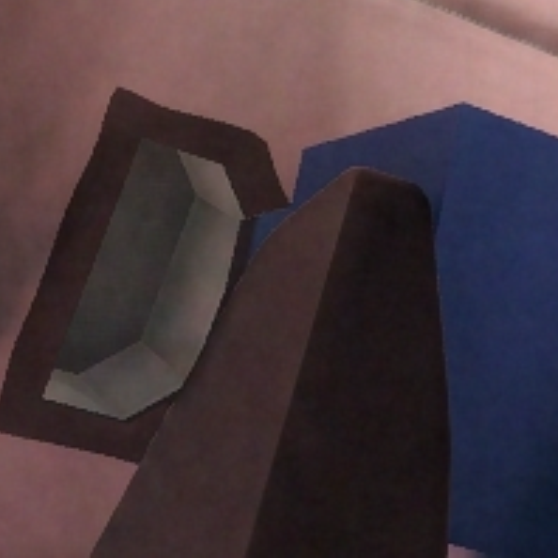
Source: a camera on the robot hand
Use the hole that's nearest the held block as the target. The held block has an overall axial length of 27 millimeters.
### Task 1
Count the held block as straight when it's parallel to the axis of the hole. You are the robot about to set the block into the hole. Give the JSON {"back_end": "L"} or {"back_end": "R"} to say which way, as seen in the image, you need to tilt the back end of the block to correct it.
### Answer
{"back_end": "L"}
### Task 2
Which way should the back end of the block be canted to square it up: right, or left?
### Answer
It should be canted left.
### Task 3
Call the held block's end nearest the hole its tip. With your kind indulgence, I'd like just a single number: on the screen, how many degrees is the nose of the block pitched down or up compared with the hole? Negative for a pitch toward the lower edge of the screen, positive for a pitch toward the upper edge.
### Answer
-19°
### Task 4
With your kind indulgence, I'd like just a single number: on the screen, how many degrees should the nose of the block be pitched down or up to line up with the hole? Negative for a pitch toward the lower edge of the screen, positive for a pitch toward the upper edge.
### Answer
+19°
